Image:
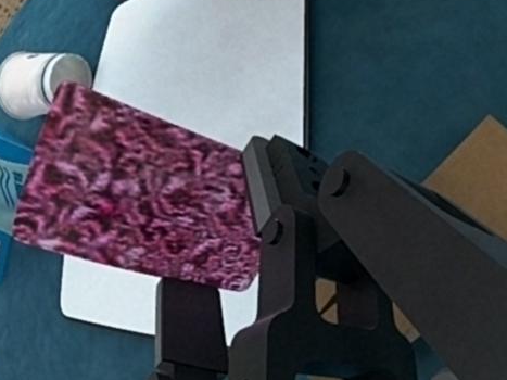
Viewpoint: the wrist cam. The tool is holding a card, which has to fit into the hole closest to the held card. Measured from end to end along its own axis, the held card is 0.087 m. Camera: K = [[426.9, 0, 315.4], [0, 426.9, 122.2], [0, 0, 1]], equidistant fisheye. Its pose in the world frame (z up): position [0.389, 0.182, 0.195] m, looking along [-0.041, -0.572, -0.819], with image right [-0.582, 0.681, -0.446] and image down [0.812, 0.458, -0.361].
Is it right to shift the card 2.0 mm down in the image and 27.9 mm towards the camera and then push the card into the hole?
No. Swing the card's rear end 23 degrees towards the camera, pivoting on its leading end. Then make that move, and guide it straight in.

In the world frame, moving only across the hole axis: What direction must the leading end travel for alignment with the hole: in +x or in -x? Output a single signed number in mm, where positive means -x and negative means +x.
10.5

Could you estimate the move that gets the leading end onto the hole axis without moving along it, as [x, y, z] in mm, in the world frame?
[-10.5, 25.9, 0.0]

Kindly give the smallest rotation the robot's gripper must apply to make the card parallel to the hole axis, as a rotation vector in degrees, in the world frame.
[-20, -10, 0]

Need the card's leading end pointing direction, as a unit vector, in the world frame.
[-0.17, 0.34, -0.92]

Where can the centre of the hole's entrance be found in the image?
(370, 265)

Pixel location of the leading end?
(283, 241)

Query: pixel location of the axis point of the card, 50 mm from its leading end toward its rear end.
(149, 204)

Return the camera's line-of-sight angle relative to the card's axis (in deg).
54 degrees

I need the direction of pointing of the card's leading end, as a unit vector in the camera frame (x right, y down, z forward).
[0.75, 0.35, 0.57]

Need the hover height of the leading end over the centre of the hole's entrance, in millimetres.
14.0 mm

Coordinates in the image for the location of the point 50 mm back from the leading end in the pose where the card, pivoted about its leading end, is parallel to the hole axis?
(184, 213)

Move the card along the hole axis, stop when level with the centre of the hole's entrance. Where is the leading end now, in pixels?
(302, 245)
